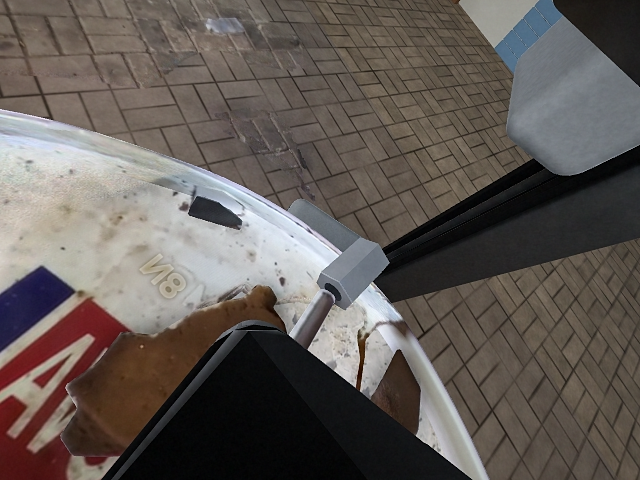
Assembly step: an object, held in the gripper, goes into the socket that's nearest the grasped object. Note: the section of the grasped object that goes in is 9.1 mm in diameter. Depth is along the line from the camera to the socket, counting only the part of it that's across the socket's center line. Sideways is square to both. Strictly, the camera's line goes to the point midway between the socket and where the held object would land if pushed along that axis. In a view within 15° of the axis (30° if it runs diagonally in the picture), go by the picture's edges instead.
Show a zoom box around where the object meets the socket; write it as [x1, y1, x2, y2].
[270, 260, 370, 360]
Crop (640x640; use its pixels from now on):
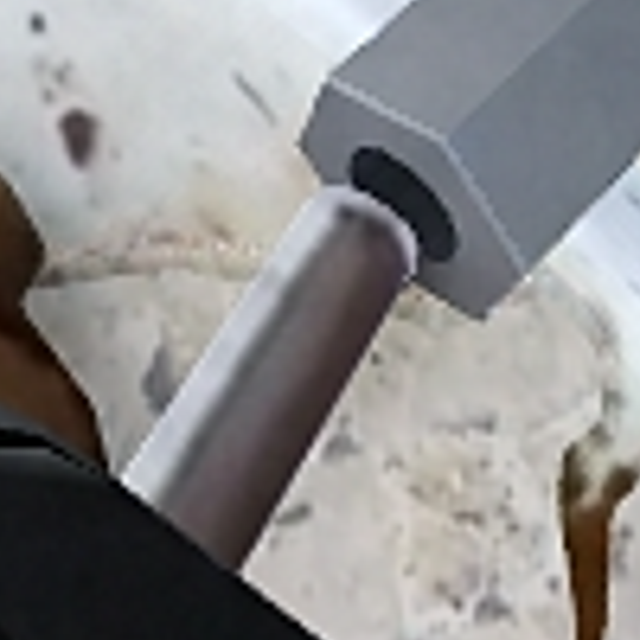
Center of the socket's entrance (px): [402, 205]
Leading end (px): [368, 221]
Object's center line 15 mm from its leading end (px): [255, 405]
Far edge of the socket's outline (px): [380, 225]
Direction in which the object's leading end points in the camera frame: [0.51, -0.69, 0.52]
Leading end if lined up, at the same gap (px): [387, 218]
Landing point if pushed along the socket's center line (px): [382, 207]
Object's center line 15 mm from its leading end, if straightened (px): [215, 368]
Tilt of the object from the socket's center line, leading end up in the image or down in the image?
Up
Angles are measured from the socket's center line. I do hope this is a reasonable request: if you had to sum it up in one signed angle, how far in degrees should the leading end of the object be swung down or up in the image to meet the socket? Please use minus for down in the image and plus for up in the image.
-13°
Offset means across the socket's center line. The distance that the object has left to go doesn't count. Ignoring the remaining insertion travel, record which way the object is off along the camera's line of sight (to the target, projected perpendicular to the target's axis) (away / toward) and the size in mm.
Away, 2.7 mm
